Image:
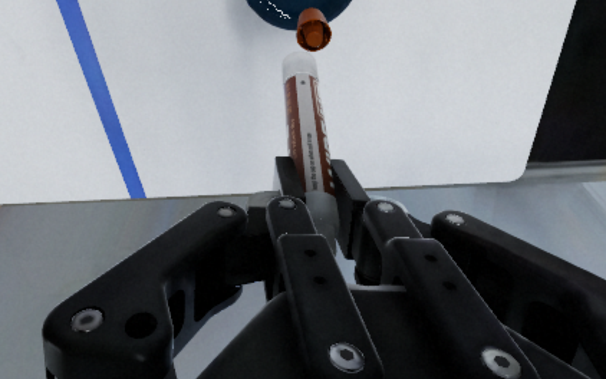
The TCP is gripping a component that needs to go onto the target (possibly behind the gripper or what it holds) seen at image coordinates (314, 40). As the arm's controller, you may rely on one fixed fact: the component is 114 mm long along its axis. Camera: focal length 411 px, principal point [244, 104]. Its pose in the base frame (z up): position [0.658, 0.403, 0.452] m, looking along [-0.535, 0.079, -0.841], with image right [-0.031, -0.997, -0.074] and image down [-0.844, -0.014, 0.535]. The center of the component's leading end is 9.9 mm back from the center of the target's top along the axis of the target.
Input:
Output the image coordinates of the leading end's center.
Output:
[298, 64]

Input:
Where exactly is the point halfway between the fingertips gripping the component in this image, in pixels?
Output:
[306, 181]

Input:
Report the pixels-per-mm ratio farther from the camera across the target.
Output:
1.8

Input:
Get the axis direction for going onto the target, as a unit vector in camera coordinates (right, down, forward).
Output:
[0.07, -0.54, 0.84]

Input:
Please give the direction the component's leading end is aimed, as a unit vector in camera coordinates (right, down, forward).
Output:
[0.02, -0.71, 0.70]

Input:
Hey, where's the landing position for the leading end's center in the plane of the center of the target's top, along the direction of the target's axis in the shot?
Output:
[298, 56]

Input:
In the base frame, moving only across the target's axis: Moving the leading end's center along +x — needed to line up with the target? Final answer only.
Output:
Yes

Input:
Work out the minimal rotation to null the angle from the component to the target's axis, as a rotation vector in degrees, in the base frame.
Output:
[-2, 13, 0]

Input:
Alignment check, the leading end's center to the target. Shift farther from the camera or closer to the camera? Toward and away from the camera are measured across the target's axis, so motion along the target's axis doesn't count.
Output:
Closer

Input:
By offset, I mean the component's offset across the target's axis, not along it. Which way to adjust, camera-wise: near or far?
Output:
Near.

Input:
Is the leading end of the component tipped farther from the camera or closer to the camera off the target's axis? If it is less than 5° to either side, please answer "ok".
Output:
Closer

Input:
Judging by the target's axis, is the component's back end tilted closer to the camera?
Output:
No

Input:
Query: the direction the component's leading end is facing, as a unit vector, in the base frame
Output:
[0.22, 0.04, -0.97]

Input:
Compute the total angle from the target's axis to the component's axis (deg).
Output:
13°
